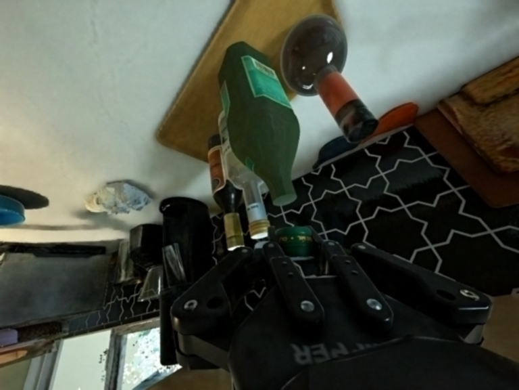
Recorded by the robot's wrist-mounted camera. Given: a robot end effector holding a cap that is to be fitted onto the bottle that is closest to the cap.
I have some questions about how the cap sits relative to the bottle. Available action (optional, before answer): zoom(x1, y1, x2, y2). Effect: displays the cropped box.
zoom(210, 160, 330, 280)
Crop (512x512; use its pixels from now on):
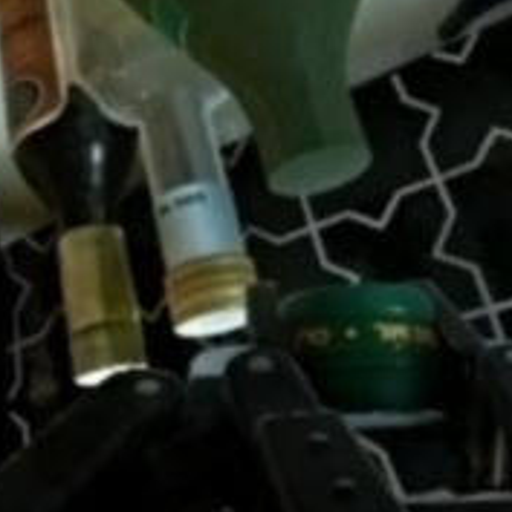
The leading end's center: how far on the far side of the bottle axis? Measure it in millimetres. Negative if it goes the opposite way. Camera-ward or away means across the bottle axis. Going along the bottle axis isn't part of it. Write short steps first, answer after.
Leading end at (351, 301), bottle at (319, 172)
Gap along the axis ≈ 33.7 mm
Pushed straight on, it lands at (306, 158)
Its miss has a component of 16.6 px closer to the camera
Scale that way ≈ 1.74 px/mm
Offset = 16.6 / 1.74 = 9.5 mm
Answer: -9.5
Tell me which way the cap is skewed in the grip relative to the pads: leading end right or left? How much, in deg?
0°
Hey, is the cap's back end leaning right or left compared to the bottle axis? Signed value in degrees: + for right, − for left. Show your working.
Leading end at (351, 301)
20 mm back along its center line: (362, 404)
If it were straight, that would be at (383, 401)
The difference has a component of 20.6 px left
At about 5.24 px/mm, that's 20.6 / 5.24 = 3.9 mm
Its back end leans asin(3.9 / 20) = 11° that way, so its leading end points right
Answer: -11
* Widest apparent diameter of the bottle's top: 109 px
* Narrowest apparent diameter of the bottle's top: 42 px
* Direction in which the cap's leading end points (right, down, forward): [-0.02, -0.90, 0.43]
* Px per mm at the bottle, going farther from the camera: 1.7
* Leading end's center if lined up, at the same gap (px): (364, 308)
